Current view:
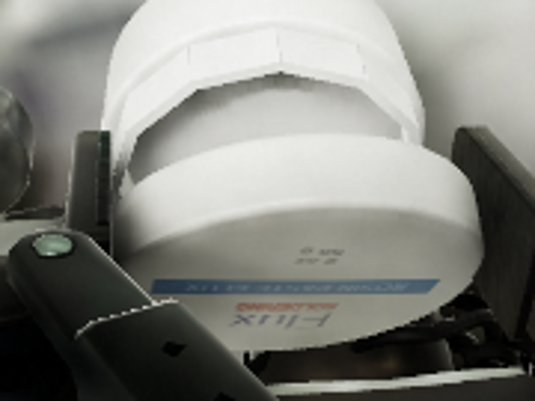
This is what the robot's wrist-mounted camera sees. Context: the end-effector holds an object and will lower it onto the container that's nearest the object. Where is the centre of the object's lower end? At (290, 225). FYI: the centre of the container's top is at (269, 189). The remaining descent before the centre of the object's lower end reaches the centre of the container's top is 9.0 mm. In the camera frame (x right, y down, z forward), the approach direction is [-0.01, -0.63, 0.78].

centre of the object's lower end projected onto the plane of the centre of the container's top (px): (284, 188)
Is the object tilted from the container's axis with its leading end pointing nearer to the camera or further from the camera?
nearer
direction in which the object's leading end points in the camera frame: [-0.04, -0.82, 0.57]
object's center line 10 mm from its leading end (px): (295, 279)
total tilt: 17°
